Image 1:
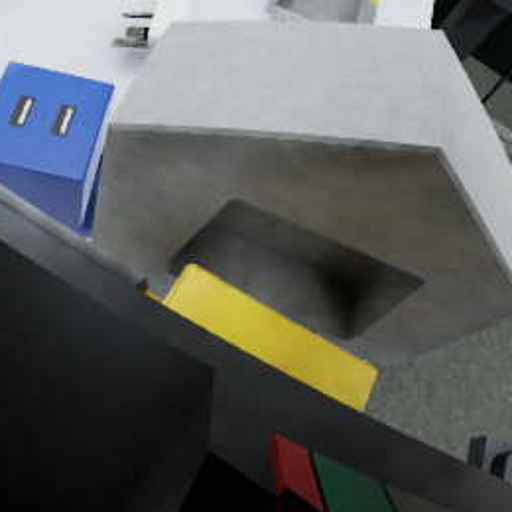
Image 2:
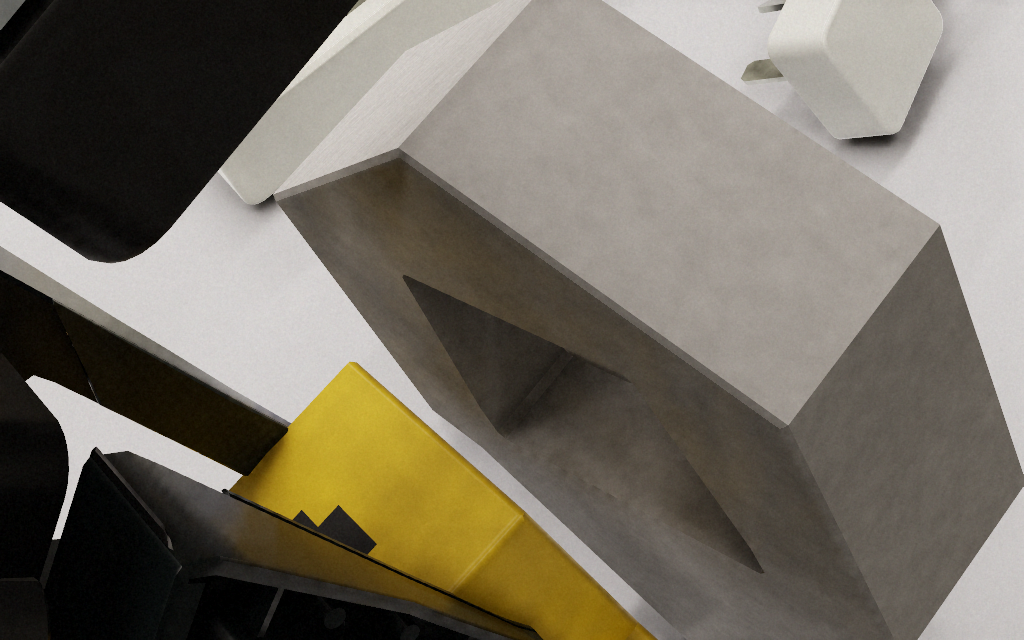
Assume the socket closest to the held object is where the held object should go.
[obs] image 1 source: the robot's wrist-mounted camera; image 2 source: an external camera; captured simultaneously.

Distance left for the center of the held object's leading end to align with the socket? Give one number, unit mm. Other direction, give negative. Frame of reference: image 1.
-5
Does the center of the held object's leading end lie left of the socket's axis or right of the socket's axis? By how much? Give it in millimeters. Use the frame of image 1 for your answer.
Left, 5 mm
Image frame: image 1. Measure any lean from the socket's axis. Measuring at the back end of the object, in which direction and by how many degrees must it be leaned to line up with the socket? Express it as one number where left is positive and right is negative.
-10.8°
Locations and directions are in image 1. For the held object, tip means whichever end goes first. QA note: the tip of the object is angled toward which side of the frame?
Right
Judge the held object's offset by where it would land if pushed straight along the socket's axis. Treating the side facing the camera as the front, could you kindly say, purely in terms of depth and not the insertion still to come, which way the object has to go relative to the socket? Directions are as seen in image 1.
Toward the front
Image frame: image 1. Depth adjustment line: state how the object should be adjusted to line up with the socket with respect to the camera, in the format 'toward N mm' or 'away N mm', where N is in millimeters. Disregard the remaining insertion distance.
toward 4 mm
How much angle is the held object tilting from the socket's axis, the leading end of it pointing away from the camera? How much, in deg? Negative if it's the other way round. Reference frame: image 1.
-3.2
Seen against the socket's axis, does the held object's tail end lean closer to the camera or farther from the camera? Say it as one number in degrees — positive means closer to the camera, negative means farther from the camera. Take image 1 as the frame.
-3.2
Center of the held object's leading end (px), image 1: (256, 334)
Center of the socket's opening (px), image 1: (292, 280)
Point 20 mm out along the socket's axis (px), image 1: (272, 360)
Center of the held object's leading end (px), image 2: (507, 501)
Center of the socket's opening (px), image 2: (569, 417)
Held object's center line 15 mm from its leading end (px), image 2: (436, 579)
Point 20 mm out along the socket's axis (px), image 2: (482, 525)
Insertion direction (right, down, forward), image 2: [0.62, -0.73, 0.29]
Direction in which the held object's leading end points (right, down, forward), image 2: [0.68, -0.73, 0.10]
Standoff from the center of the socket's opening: 14 mm
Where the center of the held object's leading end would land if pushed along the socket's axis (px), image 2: (565, 429)
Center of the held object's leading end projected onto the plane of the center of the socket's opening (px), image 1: (270, 282)
